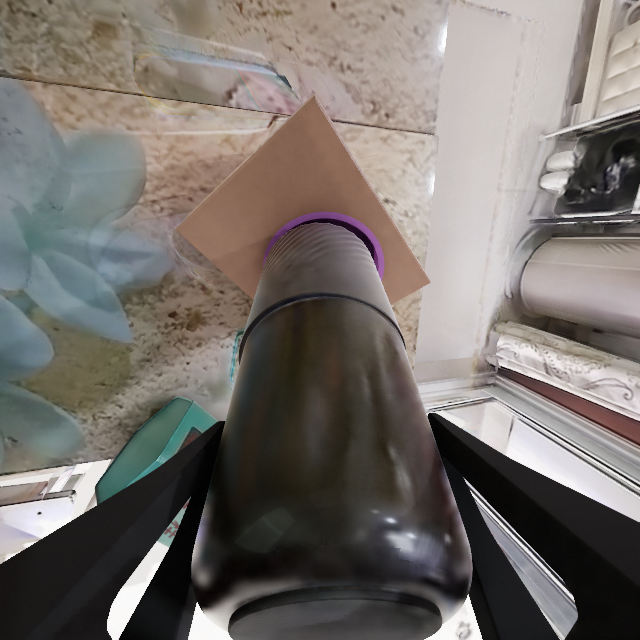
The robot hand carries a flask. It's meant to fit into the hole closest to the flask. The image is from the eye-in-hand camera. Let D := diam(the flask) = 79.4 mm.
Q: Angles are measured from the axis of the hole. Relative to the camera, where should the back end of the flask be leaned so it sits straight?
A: Away from the camera
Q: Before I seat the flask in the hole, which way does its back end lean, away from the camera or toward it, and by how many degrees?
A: Toward the camera, by 6 degrees.
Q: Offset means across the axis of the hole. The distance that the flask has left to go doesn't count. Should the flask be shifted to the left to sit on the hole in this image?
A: No
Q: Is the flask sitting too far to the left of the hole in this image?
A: Yes
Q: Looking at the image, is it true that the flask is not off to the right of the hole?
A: Yes
